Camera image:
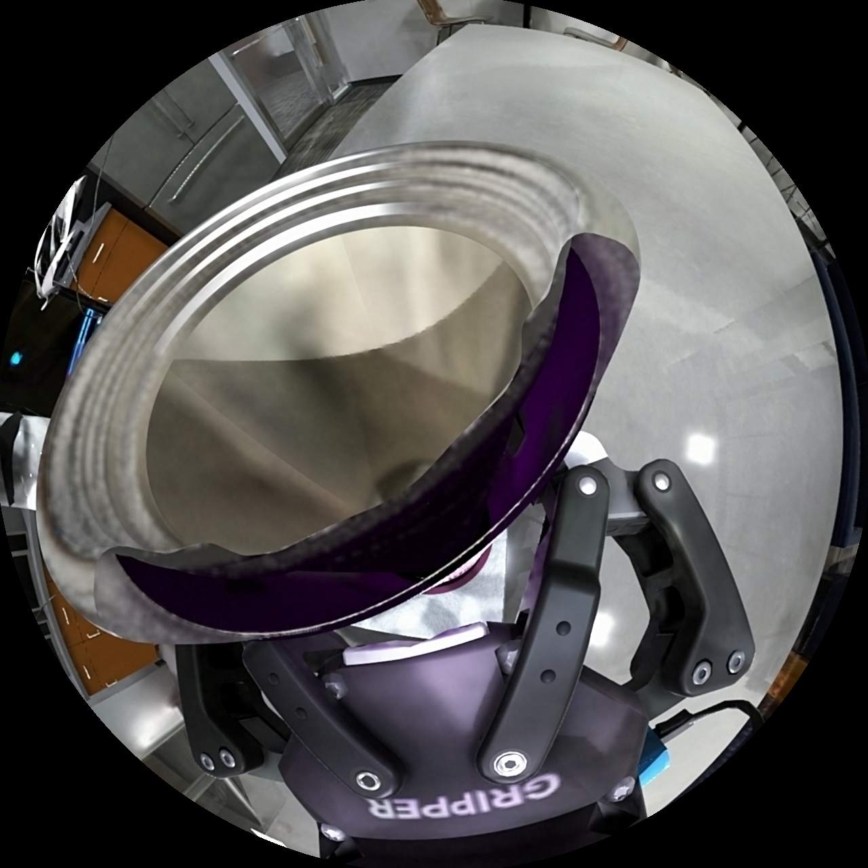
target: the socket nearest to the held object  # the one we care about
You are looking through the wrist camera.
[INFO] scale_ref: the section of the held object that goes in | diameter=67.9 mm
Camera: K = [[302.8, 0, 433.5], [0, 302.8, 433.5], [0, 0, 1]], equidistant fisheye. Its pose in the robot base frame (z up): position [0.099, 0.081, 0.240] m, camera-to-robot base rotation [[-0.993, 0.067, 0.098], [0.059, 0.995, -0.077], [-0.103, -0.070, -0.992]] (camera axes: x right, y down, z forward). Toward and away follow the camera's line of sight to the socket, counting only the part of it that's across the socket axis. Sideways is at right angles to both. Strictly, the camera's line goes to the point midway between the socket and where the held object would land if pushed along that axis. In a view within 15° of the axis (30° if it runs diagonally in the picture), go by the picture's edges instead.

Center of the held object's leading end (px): (428, 523)
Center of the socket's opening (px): (430, 533)
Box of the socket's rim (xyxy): [377, 483, 486, 587]
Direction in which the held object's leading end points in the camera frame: [0.13, 0.48, 0.87]
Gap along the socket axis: 28.4 mm
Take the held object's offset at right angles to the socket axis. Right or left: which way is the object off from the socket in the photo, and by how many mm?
Right, 1.6 mm
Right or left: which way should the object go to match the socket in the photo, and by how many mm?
Left, 1.6 mm
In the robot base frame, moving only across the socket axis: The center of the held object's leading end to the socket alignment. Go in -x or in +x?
+x
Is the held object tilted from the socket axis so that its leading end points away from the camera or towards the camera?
Away
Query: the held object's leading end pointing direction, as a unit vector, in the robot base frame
[-0.01, 0.42, -0.91]
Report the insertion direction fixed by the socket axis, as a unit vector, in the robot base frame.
[0.00, 0.49, -0.87]
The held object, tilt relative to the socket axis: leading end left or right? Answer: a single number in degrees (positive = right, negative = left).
3
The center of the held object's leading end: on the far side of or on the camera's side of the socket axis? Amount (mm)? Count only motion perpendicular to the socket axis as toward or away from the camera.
2.9 mm to the camera's side
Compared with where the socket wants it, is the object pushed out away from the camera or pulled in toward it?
Pulled in
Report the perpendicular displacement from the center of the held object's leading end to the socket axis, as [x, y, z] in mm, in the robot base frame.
[2.7, -1.7, -0.9]
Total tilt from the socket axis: 5°
